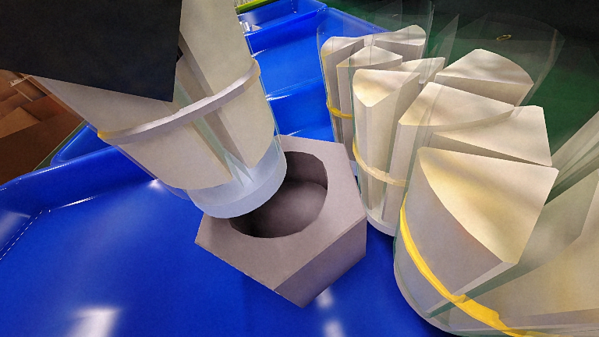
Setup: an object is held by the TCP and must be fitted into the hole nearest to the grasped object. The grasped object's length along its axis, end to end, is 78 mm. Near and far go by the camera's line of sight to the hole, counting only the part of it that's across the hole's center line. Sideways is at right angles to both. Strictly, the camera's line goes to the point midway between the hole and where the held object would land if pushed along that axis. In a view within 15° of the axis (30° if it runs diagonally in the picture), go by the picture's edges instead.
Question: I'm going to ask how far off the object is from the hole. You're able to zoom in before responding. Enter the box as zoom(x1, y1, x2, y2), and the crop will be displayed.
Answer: zoom(130, 40, 380, 290)
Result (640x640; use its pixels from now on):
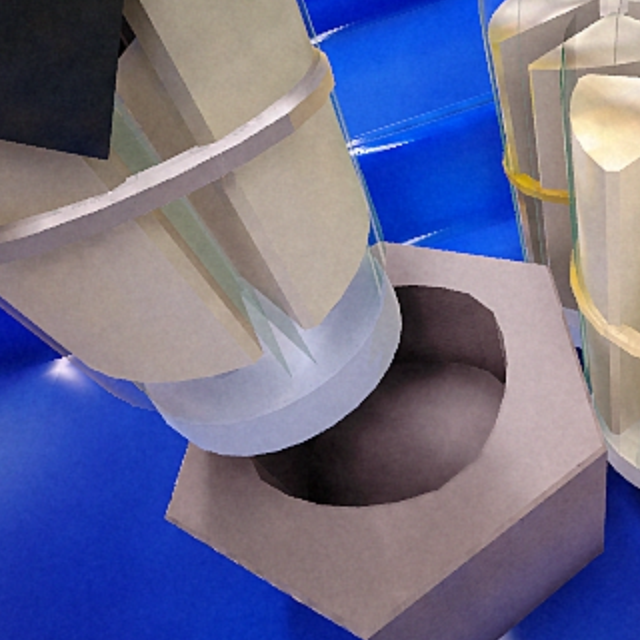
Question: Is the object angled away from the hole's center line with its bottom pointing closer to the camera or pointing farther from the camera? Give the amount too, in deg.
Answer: Closer, 1°
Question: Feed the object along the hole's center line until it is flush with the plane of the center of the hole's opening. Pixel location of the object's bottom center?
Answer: (310, 382)
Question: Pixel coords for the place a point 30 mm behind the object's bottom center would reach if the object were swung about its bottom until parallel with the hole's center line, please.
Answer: (169, 183)
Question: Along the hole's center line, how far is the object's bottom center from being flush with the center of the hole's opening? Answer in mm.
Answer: 8.1 mm
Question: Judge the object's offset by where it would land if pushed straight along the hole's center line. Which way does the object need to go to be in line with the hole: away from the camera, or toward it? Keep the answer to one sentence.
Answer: It needs to go toward the camera.
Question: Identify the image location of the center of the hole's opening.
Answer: (374, 377)
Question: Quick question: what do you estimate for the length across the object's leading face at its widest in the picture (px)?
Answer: 249 px
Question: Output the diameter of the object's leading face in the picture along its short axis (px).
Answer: 158 px
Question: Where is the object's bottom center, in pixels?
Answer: (289, 352)
